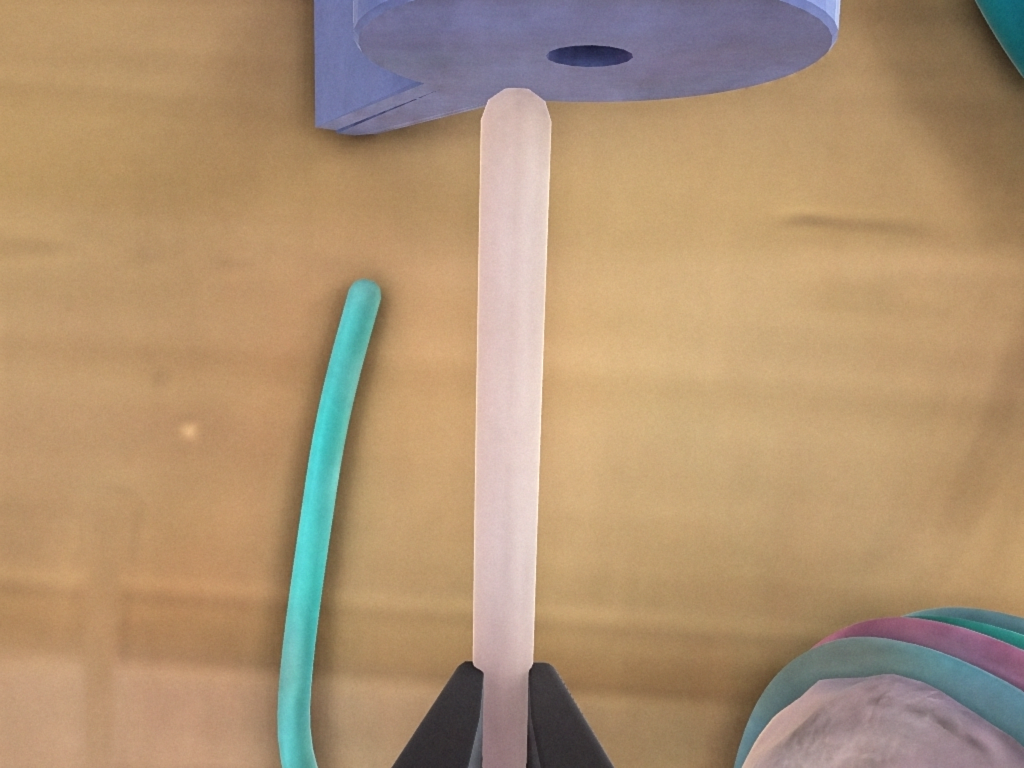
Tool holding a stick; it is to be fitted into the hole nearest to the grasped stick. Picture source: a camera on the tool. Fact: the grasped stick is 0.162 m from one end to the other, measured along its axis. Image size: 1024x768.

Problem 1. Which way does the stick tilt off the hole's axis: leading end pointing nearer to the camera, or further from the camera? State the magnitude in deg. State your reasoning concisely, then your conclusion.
If it were straight, the stick would be seen about 78° from end-on
It's seen about 84° from end-on
Its back end leans 84 - 78 = 6° further from the camera, so its leading end points nearer to the camera
=> Nearer, 6°
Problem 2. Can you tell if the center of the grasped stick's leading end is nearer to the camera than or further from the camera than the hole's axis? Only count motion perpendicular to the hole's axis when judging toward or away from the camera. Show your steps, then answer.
Leading end at (516, 89), hole at (589, 56)
Gap along the axis ≈ 4.7 mm
Pushed straight in, it lands at (517, 43)
Its miss has a component of 12.0 px nearer to the camera
Scale that way ≈ 2.37 px/mm
Offset = 12.0 / 2.37 = 5.1 mm
=> Nearer
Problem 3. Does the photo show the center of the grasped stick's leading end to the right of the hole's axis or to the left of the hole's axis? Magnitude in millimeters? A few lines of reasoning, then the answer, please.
Leading end at (516, 89), hole at (589, 56)
Gap along the axis ≈ 4.7 mm
Pushed straight in, it lands at (517, 43)
Its miss has a component of 72.0 px to the left
Scale that way ≈ 9.08 px/mm
Offset = 72.0 / 9.08 = 7.9 mm
=> Left, 7.9 mm
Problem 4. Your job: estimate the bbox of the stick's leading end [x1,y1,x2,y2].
[487, 85, 546, 92]
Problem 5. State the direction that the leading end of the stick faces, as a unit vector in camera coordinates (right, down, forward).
[0.02, -0.97, -0.23]
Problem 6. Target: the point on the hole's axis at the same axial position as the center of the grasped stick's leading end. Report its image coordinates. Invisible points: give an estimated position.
(588, 99)
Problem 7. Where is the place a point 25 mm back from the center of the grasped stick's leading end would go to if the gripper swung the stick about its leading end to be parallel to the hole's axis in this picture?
(511, 320)
